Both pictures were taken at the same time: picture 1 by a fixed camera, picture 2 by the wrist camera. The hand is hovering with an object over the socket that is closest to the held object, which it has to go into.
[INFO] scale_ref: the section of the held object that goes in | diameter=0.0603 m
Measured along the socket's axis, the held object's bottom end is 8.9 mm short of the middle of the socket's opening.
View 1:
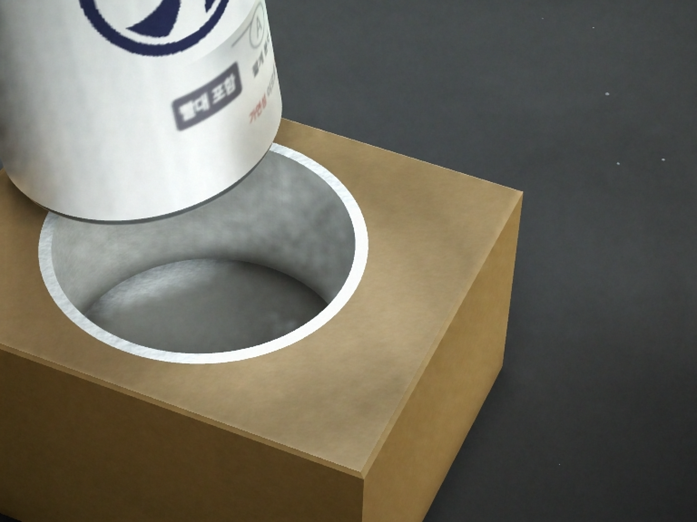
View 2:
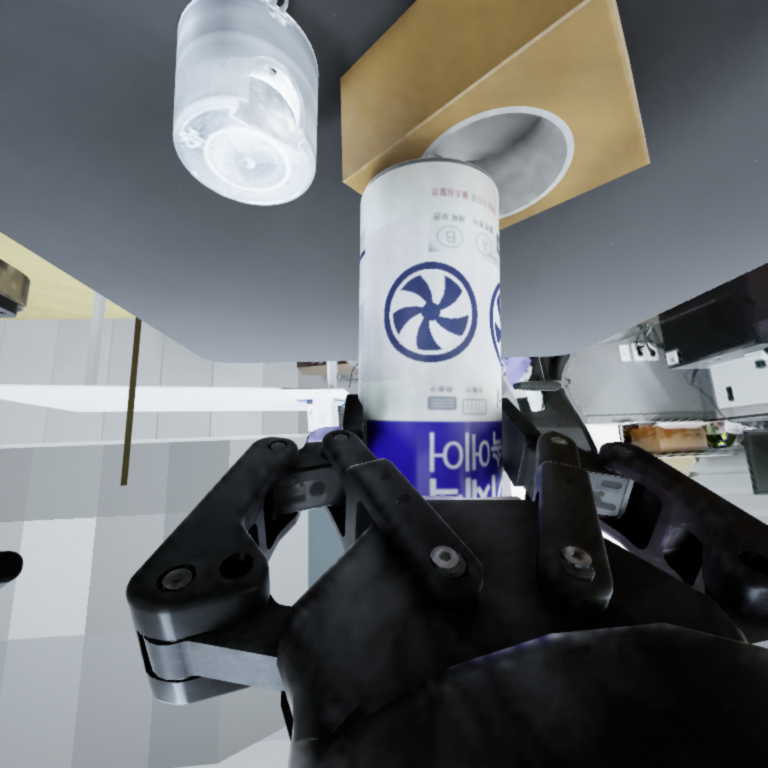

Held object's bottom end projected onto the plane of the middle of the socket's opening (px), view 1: [144, 162]
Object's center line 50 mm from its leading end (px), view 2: [428, 310]
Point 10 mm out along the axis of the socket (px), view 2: [491, 196]
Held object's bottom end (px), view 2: [428, 200]
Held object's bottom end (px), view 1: [142, 131]
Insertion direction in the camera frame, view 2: [-0.04, -0.98, 0.19]
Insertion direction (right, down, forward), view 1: [-0.02, 0.71, 0.71]
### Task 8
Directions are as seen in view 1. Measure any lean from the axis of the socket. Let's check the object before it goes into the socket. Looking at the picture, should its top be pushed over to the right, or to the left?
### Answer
Right
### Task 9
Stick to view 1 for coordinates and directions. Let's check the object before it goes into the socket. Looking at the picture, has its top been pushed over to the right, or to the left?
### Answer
Left
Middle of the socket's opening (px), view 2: [489, 176]
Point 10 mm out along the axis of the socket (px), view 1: [202, 206]
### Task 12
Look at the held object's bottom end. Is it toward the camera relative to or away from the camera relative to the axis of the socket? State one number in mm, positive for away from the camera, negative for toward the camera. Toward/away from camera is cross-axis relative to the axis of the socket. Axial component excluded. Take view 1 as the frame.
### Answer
25.3
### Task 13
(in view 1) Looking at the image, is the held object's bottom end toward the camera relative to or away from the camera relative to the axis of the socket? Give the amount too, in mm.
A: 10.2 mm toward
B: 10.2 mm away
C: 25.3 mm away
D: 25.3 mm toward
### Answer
C
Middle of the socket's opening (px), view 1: [204, 241]
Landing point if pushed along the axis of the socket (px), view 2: [426, 183]
